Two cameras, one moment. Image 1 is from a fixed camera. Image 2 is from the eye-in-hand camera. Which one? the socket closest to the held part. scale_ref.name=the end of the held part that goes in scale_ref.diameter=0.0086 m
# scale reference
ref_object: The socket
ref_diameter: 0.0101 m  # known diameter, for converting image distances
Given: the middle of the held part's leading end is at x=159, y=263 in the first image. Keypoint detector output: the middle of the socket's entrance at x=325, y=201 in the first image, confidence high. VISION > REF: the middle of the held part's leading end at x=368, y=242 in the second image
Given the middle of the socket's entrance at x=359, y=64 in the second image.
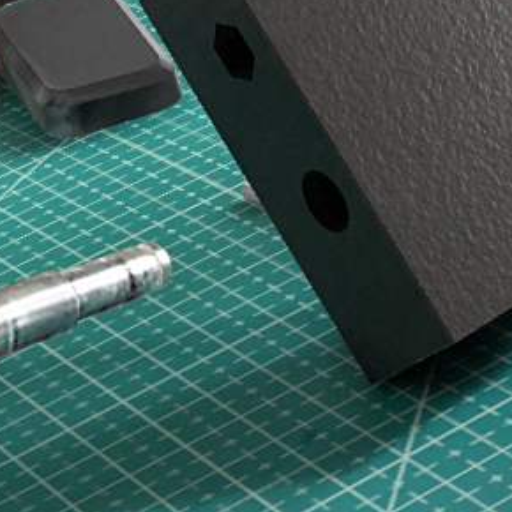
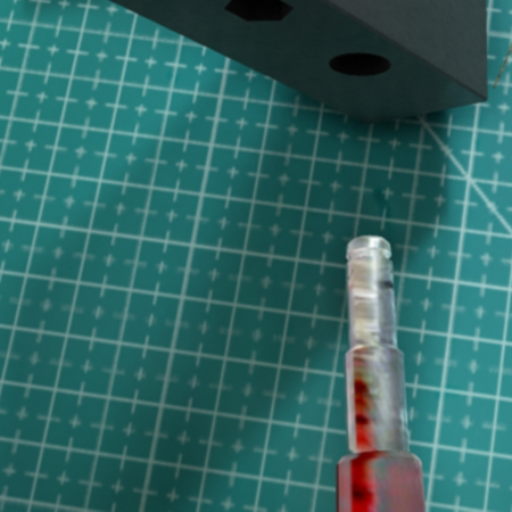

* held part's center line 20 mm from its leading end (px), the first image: x=45, y=305

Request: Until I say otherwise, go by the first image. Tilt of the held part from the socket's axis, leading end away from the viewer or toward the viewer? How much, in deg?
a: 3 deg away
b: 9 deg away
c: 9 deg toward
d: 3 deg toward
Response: b

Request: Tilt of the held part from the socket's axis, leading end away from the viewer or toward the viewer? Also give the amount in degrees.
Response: away, 9 deg
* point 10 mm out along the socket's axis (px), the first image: x=273, y=231
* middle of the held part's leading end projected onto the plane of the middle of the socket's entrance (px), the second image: x=371, y=51
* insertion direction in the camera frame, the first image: [0.79, -0.42, 0.45]
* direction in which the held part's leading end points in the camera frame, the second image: [-0.05, -0.90, 0.43]

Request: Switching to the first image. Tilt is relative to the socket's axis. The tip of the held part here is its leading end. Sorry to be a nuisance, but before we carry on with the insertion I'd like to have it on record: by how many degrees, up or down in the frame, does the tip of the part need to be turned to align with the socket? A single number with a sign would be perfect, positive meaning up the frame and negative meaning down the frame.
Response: +7°

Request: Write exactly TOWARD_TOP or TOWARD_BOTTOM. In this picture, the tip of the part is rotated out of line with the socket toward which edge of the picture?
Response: TOWARD_BOTTOM
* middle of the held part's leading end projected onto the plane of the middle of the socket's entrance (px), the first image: x=325, y=169
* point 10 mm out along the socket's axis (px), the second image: x=358, y=122

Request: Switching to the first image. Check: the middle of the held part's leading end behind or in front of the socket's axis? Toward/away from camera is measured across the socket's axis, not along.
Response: in front

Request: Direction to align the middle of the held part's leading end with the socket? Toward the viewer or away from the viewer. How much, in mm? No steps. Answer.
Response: away, 4.7 mm
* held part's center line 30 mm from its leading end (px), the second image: x=377, y=443

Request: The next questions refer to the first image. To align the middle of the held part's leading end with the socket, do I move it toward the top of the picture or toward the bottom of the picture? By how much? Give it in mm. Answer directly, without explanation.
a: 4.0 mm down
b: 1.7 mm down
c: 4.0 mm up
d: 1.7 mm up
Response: a

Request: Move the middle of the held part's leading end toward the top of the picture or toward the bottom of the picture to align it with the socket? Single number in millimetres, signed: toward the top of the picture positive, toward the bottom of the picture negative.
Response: -4.0

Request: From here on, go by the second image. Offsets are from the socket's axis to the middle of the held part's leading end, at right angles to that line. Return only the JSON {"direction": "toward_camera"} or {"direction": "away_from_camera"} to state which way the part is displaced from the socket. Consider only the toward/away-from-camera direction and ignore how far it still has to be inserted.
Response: {"direction": "toward_camera"}
